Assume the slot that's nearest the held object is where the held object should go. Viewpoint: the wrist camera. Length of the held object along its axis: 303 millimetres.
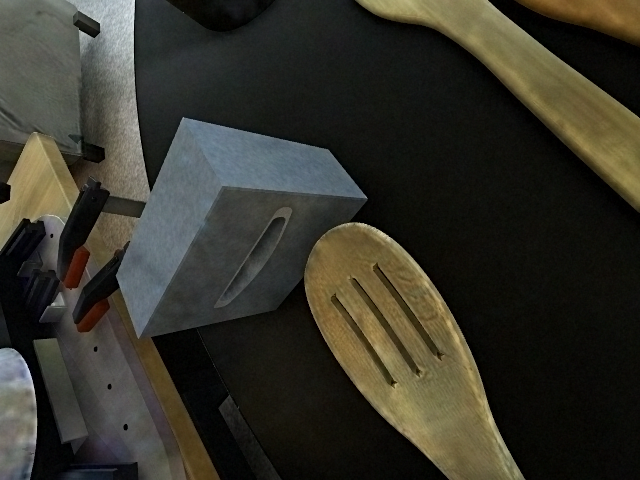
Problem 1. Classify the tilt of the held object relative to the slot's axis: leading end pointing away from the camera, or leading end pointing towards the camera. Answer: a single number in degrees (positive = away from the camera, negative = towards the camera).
-7

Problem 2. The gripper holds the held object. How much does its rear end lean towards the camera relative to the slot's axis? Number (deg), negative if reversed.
-7

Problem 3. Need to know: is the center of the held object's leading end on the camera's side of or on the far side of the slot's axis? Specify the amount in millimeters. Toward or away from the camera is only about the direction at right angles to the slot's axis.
2.3 mm to the camera's side

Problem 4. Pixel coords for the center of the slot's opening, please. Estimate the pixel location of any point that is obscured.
(255, 262)

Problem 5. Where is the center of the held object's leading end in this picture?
(321, 236)

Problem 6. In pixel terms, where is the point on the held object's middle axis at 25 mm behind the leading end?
(353, 282)

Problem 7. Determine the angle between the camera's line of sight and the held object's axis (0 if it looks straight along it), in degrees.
71

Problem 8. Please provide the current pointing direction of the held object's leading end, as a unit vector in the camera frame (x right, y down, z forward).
[-0.53, -0.79, 0.32]

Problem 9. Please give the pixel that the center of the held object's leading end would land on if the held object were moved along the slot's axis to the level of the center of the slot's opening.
(312, 223)

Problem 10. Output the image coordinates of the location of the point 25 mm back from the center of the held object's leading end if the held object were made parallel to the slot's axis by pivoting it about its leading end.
(352, 281)
